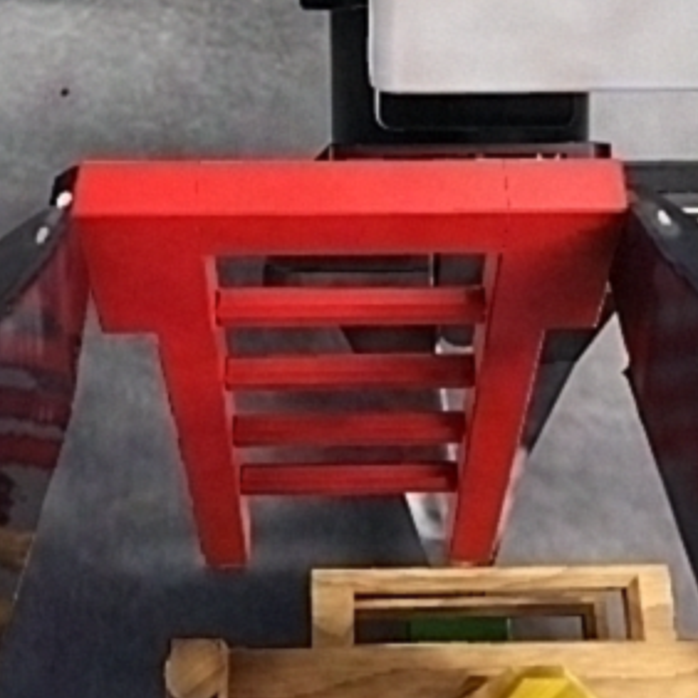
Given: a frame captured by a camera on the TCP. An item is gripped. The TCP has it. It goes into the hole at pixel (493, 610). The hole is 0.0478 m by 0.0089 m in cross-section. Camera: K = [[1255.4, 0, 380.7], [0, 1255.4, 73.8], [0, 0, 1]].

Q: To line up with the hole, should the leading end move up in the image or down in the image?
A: down

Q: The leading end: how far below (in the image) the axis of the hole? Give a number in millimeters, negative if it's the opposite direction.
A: -7.4

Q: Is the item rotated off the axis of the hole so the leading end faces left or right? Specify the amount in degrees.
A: 0 degrees

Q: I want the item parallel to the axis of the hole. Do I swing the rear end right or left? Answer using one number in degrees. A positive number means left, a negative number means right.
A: 0

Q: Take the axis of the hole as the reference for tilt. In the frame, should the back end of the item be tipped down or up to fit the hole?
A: down

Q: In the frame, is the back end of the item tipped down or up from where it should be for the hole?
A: up

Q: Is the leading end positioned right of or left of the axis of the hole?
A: left

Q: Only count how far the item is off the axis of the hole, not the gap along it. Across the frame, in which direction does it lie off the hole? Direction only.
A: left

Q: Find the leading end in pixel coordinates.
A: (348,553)

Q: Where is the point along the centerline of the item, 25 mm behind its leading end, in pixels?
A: (348,489)

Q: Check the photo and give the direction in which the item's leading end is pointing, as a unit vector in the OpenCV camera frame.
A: [-0.02, 0.67, 0.74]

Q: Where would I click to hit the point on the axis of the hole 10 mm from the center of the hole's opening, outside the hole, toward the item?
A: (499,603)

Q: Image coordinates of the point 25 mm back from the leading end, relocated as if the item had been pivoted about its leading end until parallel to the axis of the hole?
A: (349,524)

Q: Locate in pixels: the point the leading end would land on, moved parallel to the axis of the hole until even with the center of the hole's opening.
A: (347,563)

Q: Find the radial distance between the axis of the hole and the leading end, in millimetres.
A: 25.9
